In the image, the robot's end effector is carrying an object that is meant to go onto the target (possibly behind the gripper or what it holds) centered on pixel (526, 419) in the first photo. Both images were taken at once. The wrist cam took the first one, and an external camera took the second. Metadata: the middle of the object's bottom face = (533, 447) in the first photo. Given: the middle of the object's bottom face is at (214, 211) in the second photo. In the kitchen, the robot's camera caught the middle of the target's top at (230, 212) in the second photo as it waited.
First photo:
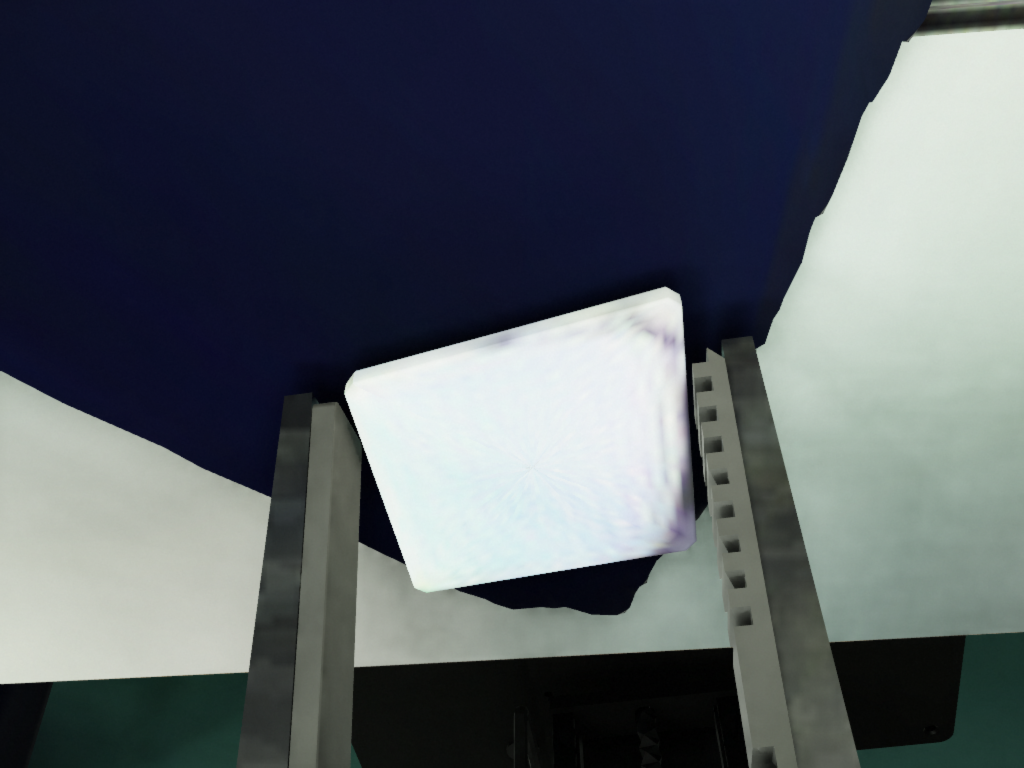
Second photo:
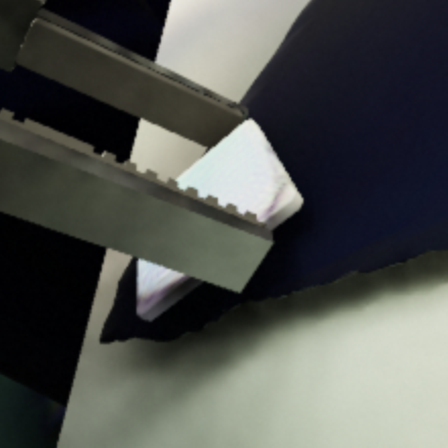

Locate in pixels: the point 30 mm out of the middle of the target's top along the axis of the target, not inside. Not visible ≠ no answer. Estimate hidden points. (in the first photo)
(529, 592)

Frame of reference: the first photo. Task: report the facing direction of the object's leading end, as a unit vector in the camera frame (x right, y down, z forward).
[-0.01, -0.61, 0.80]

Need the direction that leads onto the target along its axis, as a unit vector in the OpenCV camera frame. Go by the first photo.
[0.00, -0.60, 0.80]

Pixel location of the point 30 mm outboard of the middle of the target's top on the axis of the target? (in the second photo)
(134, 125)

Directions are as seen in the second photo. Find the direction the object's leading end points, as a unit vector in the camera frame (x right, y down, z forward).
[0.64, 0.66, 0.39]

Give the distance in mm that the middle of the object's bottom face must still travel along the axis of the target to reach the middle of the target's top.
3.0 mm

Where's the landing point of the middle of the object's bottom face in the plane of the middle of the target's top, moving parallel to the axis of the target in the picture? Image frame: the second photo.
(223, 219)

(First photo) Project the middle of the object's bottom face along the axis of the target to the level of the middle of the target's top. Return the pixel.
(533, 432)

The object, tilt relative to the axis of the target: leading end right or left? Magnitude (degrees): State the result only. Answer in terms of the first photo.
Left, 0.4°

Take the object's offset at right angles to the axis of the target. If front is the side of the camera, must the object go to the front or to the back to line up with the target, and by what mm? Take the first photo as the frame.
To the front, 2.1 mm.

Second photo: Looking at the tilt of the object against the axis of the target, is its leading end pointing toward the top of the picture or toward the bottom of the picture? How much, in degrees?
Up, 0.4°
